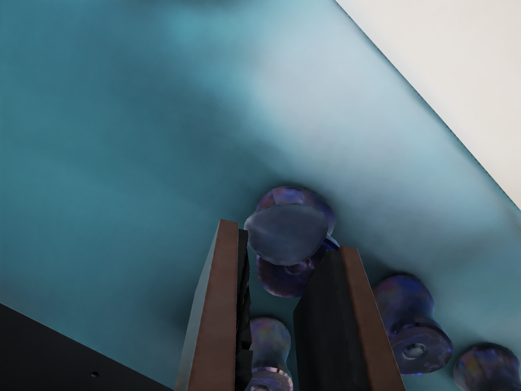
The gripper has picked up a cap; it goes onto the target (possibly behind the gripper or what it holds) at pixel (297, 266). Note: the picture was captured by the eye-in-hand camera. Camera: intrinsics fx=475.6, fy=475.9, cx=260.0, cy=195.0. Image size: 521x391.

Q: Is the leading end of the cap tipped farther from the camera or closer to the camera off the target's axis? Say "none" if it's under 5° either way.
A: closer

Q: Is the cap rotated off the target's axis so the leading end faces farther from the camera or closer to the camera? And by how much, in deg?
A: closer, 7°

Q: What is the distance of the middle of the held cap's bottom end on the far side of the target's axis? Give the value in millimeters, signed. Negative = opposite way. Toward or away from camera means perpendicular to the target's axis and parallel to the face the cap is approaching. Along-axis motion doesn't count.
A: -12.7

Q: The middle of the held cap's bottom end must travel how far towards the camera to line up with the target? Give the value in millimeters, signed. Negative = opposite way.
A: -12.7

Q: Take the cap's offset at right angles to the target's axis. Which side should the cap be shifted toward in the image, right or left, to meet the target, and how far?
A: Right, 2.0 mm

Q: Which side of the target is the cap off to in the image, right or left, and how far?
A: Left, 2.0 mm
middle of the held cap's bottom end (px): (285, 232)
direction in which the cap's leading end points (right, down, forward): [-0.03, -0.63, 0.78]
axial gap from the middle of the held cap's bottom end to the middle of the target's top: 2.0 mm
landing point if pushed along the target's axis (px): (285, 227)
